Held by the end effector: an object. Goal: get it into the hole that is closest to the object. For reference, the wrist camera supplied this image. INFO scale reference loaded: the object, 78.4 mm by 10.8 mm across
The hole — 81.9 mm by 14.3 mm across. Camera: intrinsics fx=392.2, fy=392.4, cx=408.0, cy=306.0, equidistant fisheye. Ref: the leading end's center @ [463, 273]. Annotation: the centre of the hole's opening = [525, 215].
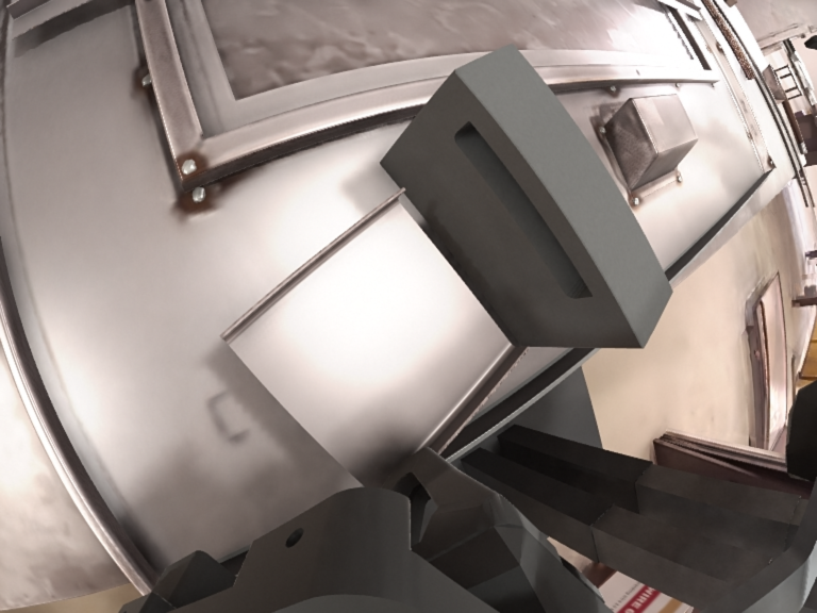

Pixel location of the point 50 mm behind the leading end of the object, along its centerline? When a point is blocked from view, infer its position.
[370, 364]
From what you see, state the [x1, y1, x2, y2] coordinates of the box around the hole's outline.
[450, 120, 593, 299]
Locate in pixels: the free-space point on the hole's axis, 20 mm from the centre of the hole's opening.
[495, 246]
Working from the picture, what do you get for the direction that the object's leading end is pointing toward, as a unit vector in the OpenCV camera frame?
[0.68, -0.64, 0.36]
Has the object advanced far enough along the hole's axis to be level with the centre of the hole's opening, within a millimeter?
no
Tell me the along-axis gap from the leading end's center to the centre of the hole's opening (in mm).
28.4 mm
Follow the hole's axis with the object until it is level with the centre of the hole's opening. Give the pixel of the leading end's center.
[506, 231]
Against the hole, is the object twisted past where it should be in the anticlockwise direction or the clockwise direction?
anticlockwise
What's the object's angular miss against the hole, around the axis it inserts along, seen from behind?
2 degrees counterclockwise
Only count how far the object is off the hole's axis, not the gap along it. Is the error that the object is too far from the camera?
Yes
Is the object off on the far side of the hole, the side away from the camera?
Yes
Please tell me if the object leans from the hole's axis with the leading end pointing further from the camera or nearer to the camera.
further
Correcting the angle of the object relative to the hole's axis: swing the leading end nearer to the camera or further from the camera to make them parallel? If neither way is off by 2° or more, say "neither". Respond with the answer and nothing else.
nearer
